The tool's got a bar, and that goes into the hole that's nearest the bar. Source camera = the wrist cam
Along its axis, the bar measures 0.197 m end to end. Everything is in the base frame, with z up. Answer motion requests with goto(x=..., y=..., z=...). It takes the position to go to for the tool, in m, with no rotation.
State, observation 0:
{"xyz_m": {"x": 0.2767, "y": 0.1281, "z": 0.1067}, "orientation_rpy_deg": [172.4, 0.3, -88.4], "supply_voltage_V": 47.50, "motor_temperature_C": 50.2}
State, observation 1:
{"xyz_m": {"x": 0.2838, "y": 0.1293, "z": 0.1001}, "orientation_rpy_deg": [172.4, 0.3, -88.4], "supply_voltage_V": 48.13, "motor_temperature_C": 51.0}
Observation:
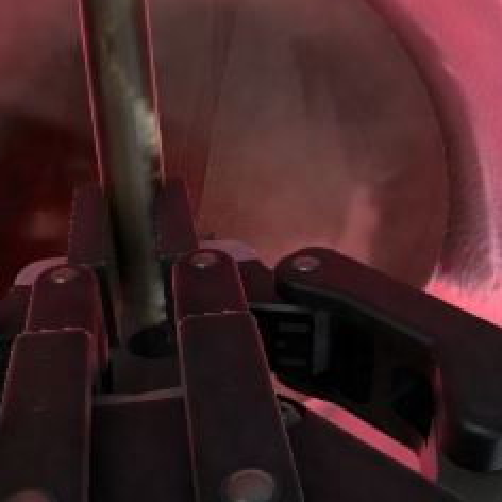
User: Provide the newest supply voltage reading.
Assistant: 48.13 V

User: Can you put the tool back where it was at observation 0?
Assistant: goto(x=0.2767, y=0.1281, z=0.1067)
